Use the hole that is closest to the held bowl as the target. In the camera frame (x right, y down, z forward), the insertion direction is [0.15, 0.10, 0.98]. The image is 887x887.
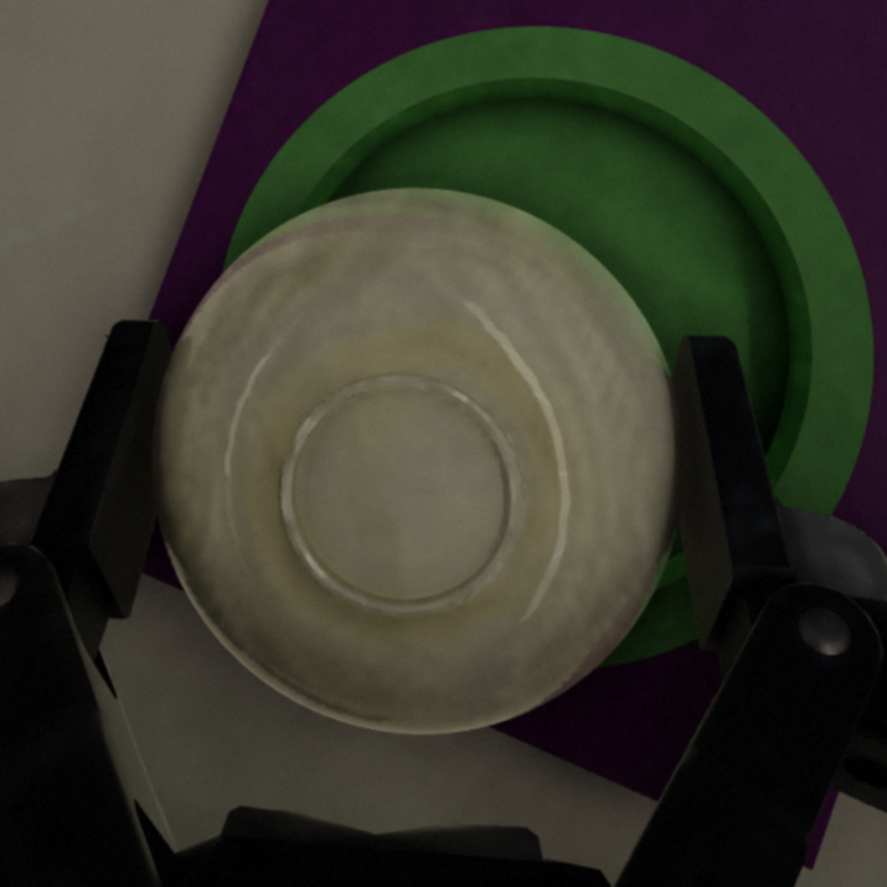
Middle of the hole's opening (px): (527, 338)
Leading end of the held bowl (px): (415, 445)
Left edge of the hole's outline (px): (264, 338)
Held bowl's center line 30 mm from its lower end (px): (403, 479)
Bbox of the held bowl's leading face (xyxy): [161, 190, 682, 709]
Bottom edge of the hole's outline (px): (531, 617)
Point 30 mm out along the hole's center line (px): (528, 335)
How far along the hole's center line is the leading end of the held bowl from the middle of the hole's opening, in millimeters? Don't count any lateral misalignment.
Can't tell exactly from nearly end-on: about 0 to 10 mm. A side view would settle it.
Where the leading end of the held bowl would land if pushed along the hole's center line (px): (418, 442)
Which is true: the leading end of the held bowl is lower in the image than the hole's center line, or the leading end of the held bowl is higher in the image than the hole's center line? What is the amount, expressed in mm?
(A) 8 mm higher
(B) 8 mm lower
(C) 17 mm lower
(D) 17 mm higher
C
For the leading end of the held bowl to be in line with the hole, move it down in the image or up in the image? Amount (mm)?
Up, 17 mm
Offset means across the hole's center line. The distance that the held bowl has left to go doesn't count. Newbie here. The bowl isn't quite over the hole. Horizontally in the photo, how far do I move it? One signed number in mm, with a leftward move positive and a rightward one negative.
-18 mm
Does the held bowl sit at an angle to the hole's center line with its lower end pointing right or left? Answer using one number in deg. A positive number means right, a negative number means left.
-3
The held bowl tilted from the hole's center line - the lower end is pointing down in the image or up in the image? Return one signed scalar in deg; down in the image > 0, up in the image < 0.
-2
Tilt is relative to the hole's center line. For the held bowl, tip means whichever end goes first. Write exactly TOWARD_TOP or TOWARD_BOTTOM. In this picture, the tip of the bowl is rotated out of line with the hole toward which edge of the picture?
TOWARD_TOP
